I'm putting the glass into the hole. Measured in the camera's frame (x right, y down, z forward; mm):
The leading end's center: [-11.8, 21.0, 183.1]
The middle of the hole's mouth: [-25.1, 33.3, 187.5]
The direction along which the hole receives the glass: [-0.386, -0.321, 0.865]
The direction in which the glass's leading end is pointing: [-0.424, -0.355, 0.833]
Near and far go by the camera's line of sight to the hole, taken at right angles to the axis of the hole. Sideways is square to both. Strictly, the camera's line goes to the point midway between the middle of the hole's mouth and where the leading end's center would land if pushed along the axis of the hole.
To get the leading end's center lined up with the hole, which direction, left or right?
left
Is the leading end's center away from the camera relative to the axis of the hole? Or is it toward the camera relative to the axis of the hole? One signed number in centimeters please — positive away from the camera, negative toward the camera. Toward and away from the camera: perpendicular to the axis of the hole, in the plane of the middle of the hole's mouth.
-0.59
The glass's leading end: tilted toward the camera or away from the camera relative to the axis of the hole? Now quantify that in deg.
toward, 3 deg
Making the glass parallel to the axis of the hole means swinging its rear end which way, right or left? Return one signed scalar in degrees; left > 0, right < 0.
1
